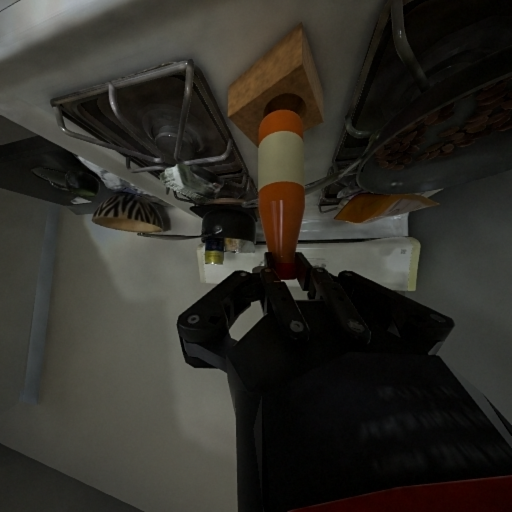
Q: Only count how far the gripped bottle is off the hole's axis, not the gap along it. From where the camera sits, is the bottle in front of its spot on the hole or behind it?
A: in front
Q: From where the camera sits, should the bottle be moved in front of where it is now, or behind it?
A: behind
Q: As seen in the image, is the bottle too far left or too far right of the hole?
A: Too far left
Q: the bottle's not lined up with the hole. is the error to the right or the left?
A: to the left
